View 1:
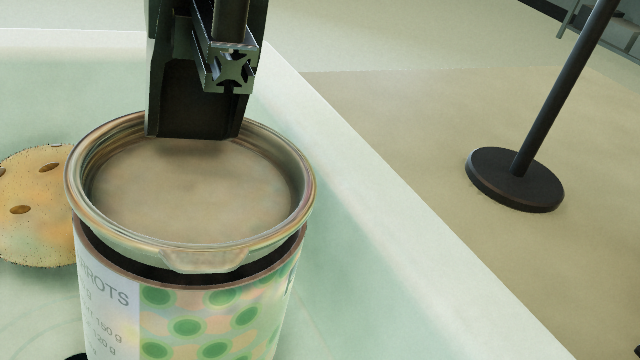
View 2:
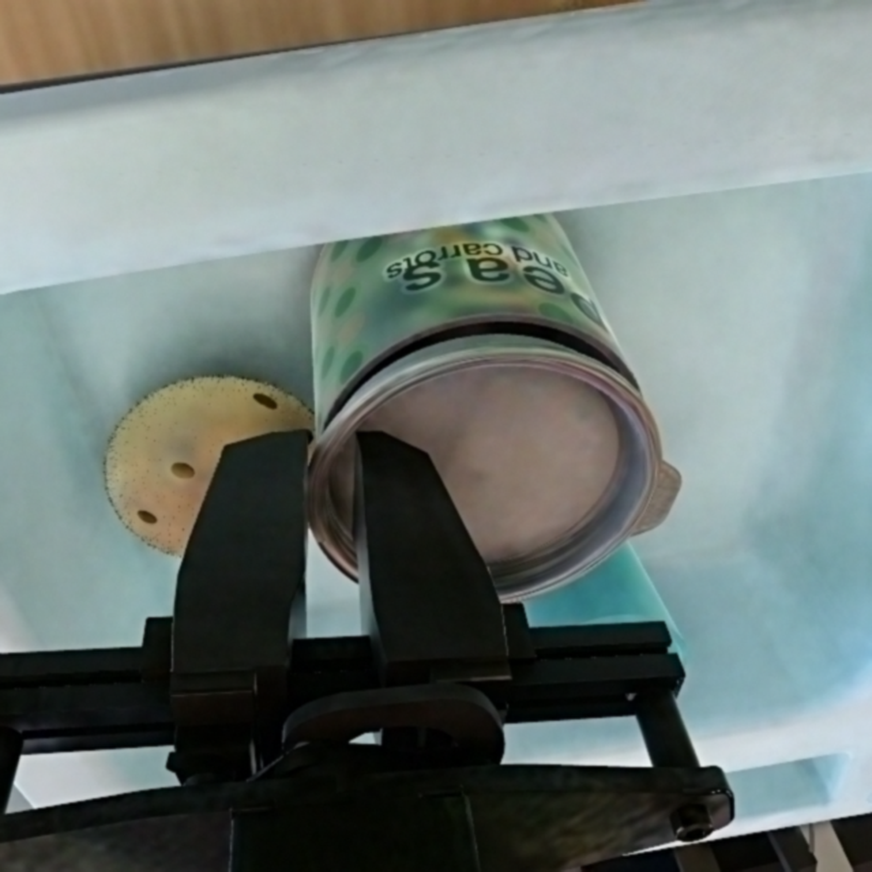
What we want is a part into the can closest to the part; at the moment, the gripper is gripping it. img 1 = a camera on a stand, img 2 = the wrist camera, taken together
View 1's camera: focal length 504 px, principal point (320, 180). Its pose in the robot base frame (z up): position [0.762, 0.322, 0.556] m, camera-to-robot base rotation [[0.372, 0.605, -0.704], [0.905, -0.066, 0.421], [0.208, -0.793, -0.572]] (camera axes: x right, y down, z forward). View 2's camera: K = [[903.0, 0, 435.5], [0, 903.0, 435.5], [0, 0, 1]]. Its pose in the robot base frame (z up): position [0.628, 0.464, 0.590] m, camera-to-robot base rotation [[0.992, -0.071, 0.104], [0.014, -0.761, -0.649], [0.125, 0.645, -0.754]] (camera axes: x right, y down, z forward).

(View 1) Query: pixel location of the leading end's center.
(196, 193)
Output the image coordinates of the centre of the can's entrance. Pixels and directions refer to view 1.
(196, 203)
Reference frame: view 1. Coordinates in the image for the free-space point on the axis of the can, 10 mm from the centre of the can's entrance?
(199, 174)
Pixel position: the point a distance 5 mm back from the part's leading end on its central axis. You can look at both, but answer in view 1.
(197, 179)
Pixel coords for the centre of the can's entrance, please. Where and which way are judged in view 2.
(483, 453)
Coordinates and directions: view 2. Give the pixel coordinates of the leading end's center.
(478, 462)
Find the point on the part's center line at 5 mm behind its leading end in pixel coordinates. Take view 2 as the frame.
(483, 480)
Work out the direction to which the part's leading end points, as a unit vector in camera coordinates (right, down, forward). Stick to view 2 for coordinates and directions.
[-0.12, -0.65, 0.75]
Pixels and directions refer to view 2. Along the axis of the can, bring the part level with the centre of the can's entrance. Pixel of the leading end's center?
(476, 454)
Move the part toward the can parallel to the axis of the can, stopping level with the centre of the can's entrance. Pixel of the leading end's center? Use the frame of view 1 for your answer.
(196, 200)
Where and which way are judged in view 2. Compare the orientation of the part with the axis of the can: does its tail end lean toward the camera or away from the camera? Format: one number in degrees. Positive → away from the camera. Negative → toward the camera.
0.4
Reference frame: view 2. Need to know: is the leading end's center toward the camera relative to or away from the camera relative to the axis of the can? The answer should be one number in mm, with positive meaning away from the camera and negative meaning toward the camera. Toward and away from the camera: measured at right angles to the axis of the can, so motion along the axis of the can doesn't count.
-0.3
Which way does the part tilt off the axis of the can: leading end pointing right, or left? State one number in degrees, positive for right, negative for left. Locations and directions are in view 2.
0.1
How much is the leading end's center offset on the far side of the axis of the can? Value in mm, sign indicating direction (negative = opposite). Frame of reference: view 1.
1.3
